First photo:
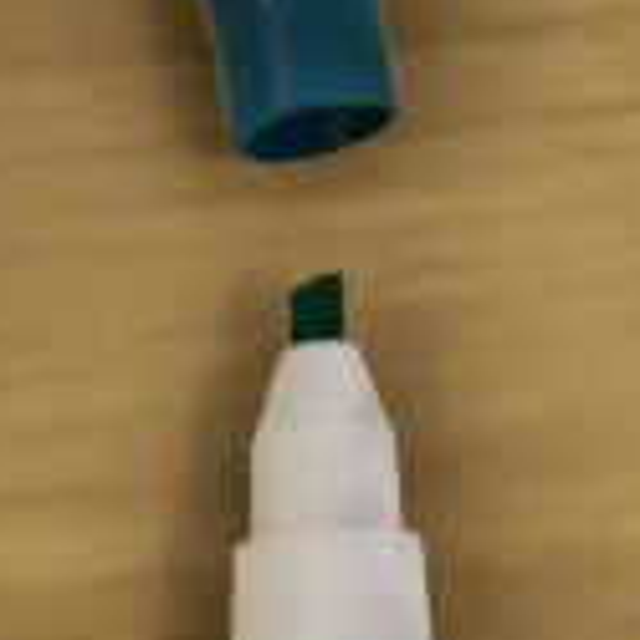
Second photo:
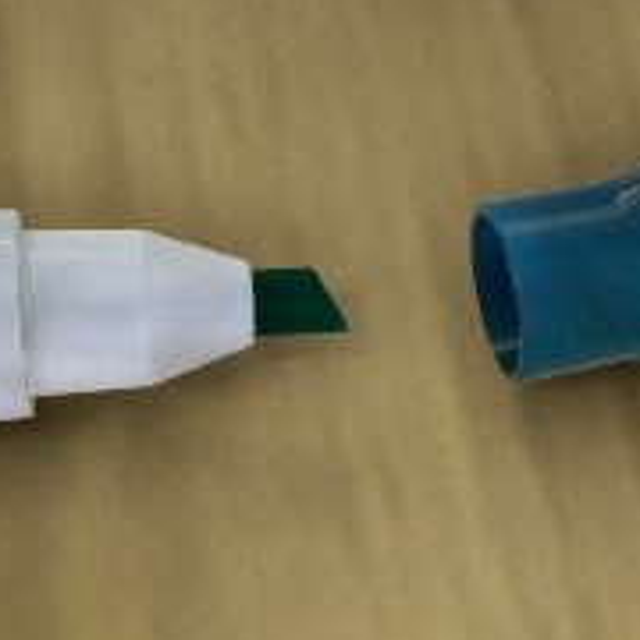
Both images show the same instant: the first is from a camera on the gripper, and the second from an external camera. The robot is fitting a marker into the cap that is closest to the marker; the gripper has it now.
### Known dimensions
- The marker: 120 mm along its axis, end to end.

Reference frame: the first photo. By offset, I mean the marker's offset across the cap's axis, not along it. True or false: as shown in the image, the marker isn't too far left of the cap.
False

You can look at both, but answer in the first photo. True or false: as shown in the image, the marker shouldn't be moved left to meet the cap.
True

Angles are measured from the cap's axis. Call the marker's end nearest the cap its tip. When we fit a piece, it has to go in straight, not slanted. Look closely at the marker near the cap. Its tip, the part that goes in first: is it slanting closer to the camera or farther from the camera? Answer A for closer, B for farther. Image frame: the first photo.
B

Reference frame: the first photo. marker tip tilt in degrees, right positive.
7

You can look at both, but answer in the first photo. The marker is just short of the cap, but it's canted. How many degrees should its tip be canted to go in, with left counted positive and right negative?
+7°
